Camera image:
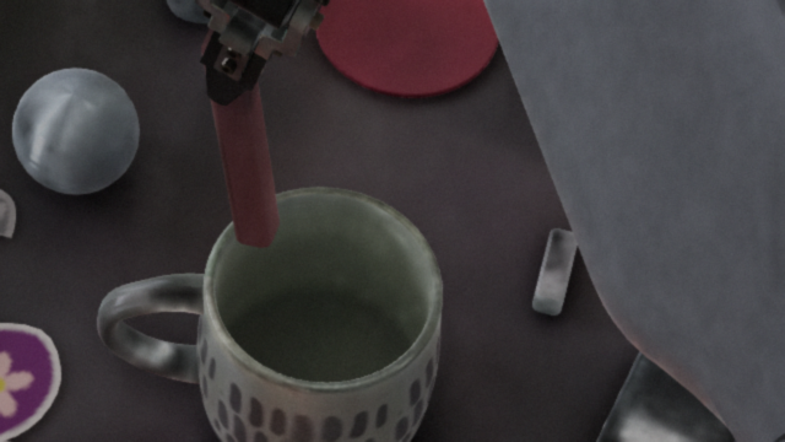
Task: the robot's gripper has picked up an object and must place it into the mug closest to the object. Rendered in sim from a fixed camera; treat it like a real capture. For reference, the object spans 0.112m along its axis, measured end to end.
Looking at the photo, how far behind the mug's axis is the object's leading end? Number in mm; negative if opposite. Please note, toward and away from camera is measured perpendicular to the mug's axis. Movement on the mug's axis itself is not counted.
6.1
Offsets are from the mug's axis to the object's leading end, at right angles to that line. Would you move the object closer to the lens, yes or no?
Yes
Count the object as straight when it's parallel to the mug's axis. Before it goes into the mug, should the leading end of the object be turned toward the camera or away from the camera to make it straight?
away
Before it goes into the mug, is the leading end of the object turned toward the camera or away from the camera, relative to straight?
toward
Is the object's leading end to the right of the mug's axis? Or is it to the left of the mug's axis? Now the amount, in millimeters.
Left, 27.4 mm
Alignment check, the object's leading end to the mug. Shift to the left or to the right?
Right
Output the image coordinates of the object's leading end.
(257, 229)
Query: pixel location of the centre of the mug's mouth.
(323, 285)
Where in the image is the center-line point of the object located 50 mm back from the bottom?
(244, 150)
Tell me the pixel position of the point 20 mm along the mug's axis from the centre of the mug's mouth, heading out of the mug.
(326, 258)
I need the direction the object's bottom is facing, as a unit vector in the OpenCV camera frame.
[0.05, 0.58, 0.81]
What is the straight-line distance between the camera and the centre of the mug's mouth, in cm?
85.4 cm
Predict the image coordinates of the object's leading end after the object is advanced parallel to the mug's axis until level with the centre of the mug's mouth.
(256, 267)
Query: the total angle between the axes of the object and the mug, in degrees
8°
